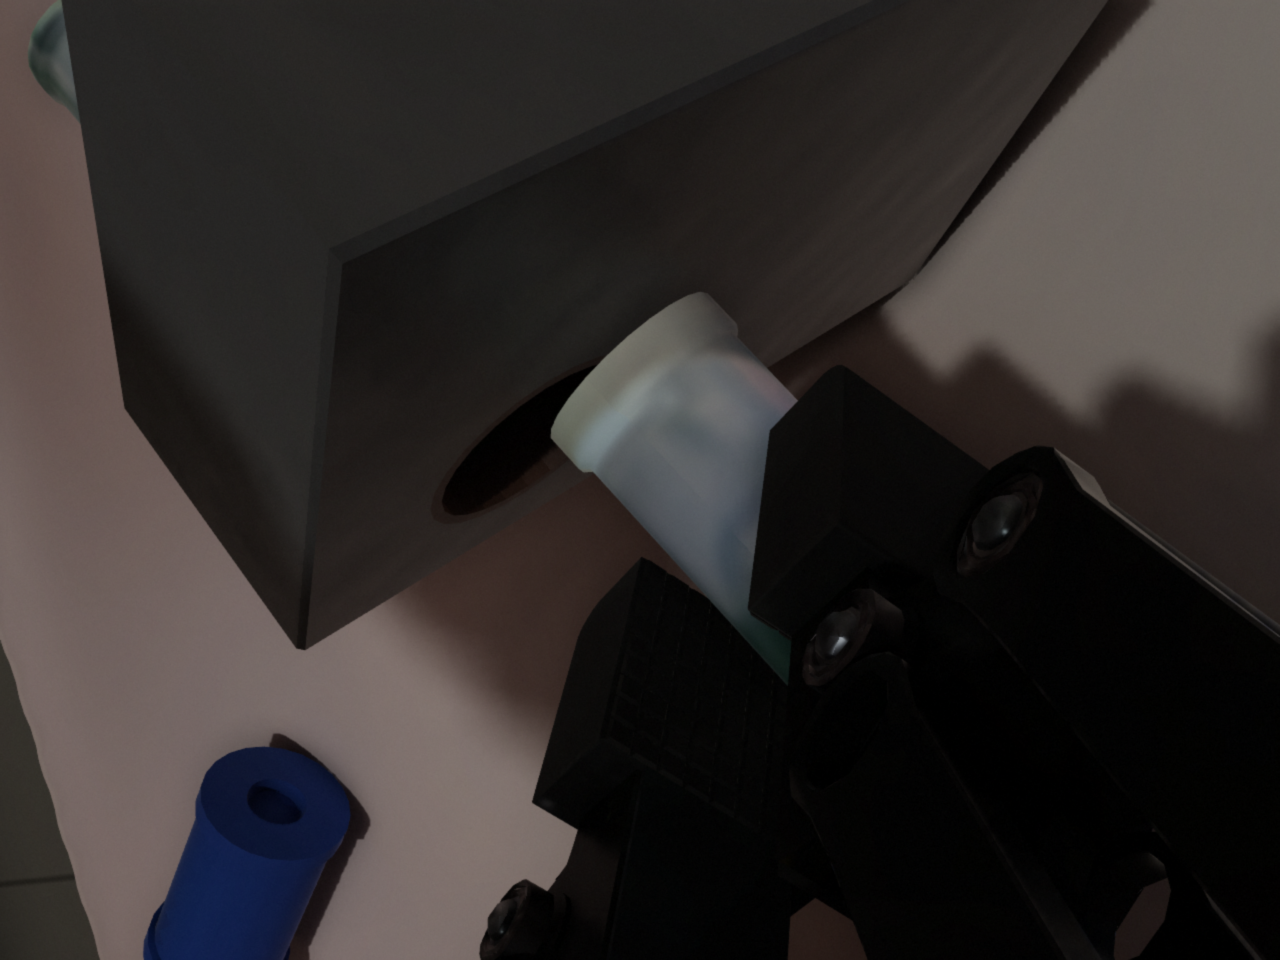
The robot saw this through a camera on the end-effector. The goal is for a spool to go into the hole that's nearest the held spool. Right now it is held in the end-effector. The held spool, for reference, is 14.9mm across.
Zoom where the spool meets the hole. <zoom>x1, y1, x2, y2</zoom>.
<zoom>330, 0, 1020, 690</zoom>
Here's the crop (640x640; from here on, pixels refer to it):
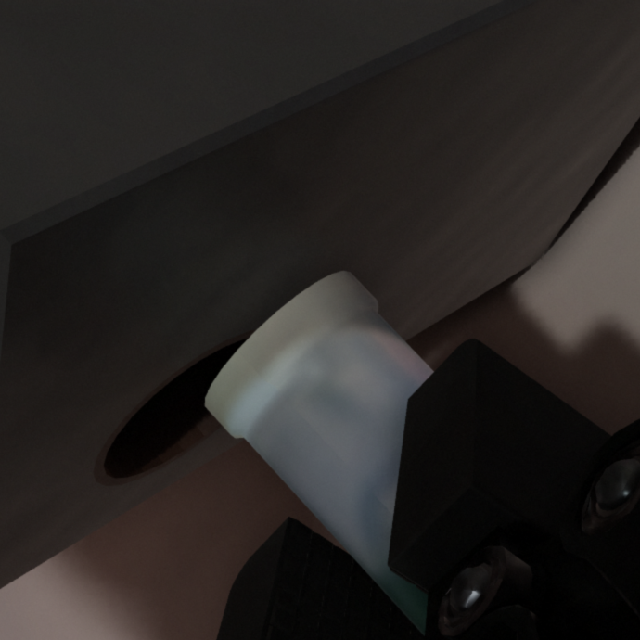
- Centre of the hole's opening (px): [191, 409]

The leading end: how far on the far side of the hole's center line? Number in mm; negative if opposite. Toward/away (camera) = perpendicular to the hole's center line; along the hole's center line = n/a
-8.1

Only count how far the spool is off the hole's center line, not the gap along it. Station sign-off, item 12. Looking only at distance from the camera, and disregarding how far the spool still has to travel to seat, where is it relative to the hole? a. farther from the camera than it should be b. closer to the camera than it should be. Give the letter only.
b
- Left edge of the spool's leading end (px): [206, 408]
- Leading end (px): [279, 341]
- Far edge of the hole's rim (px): [213, 429]
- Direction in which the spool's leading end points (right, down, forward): [-0.67, -0.73, 0.16]

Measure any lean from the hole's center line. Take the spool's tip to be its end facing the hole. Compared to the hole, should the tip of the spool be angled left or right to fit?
Right.

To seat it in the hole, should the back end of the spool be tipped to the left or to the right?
left
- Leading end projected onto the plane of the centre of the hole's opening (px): [256, 314]

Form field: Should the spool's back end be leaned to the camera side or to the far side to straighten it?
The back end should be leaned 4° to the camera side.

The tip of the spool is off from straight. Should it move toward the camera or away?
away
